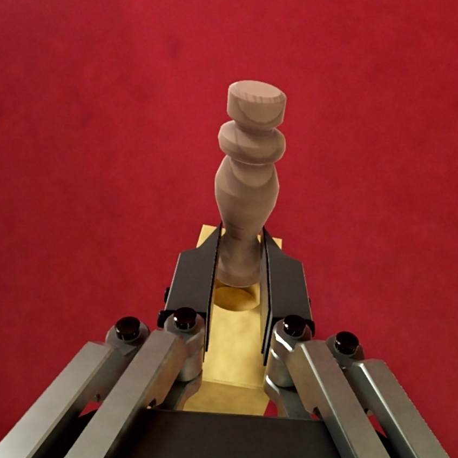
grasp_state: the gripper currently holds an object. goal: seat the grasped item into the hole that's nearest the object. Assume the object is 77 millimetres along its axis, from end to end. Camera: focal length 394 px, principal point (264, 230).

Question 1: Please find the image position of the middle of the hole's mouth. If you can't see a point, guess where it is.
(234, 288)

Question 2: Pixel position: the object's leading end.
(236, 270)

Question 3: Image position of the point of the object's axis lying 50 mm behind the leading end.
(255, 169)

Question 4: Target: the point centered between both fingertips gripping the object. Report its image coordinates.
(241, 225)

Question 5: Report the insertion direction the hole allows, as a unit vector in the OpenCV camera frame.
[-0.18, 0.74, 0.65]

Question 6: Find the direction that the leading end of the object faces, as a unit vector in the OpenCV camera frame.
[-0.17, 0.76, 0.63]

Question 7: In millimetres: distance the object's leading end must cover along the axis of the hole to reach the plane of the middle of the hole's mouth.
7.4 mm

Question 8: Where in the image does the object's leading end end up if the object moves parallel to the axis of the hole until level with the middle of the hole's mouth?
(234, 282)

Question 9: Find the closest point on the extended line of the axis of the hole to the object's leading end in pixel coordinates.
(236, 277)

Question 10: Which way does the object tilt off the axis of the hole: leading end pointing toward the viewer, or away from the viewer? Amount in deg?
toward, 1°

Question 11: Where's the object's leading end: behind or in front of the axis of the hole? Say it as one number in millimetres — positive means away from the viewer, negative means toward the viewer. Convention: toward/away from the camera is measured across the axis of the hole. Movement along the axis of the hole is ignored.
3.4
